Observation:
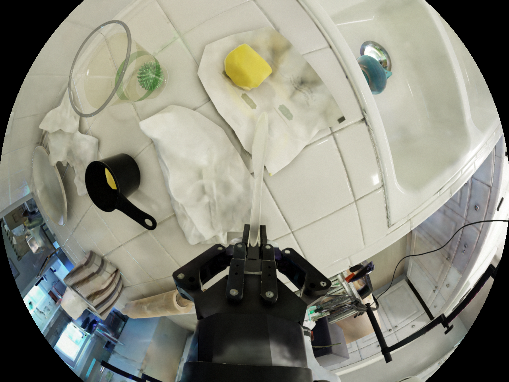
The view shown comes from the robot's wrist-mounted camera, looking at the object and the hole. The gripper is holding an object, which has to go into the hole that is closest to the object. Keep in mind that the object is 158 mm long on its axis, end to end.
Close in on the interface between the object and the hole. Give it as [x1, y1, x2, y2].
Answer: [190, 200, 290, 300]
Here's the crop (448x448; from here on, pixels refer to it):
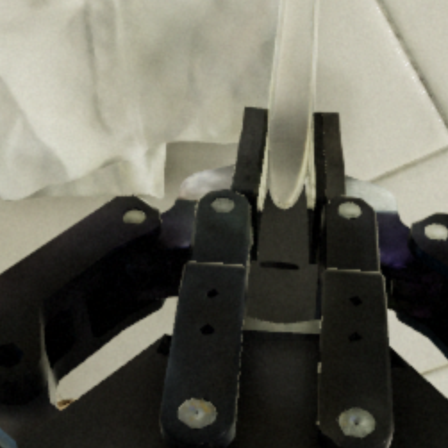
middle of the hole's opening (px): [279, 265]
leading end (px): [282, 207]
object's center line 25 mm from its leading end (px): [288, 134]
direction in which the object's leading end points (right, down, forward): [-0.07, 0.93, 0.35]
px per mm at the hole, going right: 3.4
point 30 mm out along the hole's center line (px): [284, 186]
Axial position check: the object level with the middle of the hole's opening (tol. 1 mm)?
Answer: no
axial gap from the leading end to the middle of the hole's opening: 19.1 mm
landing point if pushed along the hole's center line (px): [279, 255]
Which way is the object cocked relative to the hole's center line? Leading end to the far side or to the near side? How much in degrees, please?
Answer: near side, 1.4 deg
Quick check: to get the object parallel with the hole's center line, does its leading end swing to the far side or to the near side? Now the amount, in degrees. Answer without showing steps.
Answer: far side, 1.4 deg
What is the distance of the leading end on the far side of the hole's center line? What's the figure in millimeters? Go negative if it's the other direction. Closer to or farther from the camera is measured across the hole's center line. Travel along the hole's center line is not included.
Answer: 4.0
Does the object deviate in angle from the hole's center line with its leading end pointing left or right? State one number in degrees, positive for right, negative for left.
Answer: -0.7
